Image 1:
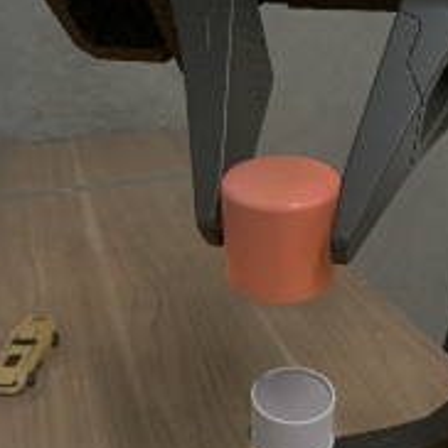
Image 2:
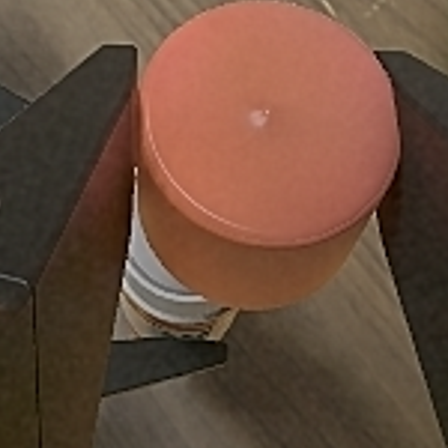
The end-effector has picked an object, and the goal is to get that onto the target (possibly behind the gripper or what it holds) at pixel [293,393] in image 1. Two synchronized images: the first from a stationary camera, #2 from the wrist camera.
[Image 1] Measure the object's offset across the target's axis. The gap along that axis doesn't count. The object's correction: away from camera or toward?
Toward the camera.
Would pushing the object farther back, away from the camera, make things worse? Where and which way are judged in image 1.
Yes
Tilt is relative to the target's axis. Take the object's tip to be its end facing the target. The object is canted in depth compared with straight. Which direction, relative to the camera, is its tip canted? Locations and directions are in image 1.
Away from the camera
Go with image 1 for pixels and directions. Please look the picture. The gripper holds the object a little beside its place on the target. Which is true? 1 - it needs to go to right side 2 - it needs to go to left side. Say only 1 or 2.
1
